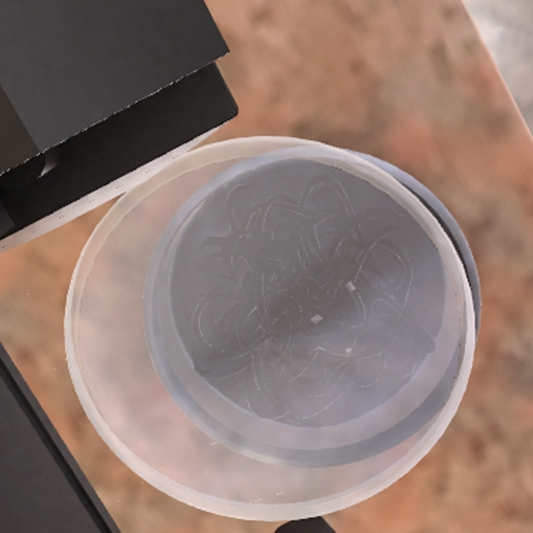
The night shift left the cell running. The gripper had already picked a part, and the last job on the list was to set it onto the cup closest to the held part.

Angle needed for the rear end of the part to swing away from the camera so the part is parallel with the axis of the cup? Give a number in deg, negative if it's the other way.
-2.8
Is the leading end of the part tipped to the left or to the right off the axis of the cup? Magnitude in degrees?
Right, 1.0°
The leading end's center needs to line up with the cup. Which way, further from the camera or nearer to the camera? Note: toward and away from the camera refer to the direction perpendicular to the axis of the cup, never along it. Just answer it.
Further
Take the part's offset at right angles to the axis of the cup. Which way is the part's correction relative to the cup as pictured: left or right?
Right
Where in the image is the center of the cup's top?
[310, 315]
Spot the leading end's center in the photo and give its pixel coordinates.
[266, 332]
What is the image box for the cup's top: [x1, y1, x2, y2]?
[141, 146, 481, 470]
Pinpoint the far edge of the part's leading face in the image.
[295, 502]
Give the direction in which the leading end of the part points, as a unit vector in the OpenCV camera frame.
[0.05, -0.22, 0.97]
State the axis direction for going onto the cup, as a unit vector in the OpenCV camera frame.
[0.04, -0.17, 0.98]
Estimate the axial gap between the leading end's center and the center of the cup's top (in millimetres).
16.8 mm
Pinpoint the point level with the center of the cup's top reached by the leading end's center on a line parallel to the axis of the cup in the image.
[264, 304]
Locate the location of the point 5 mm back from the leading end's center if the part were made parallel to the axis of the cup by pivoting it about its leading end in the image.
[266, 341]
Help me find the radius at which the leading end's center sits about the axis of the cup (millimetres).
11.0 mm
